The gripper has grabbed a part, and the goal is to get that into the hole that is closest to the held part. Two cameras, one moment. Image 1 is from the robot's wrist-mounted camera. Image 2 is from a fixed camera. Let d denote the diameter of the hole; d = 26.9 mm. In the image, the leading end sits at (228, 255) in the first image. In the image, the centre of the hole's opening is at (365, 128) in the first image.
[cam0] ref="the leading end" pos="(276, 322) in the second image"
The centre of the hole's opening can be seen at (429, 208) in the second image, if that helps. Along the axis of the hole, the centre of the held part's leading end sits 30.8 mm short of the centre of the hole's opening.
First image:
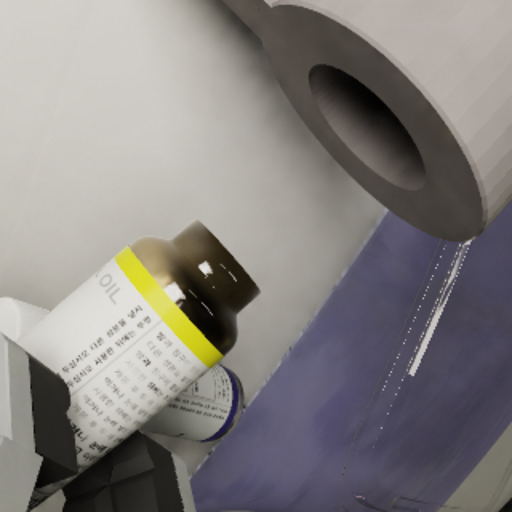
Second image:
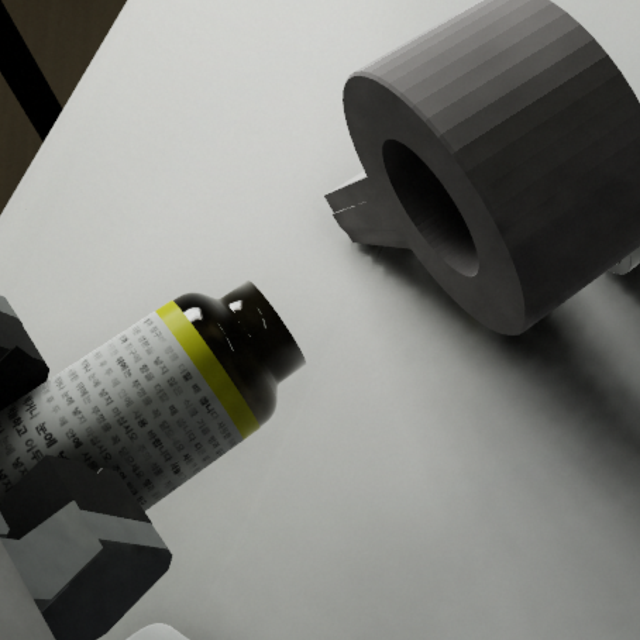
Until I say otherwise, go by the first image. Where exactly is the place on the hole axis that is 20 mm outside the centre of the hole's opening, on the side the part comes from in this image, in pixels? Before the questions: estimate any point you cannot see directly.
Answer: (279, 209)

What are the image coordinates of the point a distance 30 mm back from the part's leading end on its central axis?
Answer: (86, 376)

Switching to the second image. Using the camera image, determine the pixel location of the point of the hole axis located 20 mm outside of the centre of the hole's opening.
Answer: (328, 274)

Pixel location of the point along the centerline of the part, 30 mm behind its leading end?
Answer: (101, 442)

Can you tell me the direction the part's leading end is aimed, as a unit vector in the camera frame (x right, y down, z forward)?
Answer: [0.76, -0.53, 0.37]

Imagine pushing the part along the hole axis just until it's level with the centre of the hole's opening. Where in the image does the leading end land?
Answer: (434, 218)

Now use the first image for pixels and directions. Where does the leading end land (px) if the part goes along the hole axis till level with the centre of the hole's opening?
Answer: (362, 131)

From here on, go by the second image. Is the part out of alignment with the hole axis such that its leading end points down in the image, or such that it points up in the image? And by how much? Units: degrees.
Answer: up, 1 degree

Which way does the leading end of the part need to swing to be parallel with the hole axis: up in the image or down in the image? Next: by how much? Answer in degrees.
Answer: down, 1 degree

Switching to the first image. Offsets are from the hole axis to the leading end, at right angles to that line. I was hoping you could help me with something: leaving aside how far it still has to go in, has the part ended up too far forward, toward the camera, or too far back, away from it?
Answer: back

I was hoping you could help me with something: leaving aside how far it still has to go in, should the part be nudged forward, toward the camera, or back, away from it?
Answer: forward
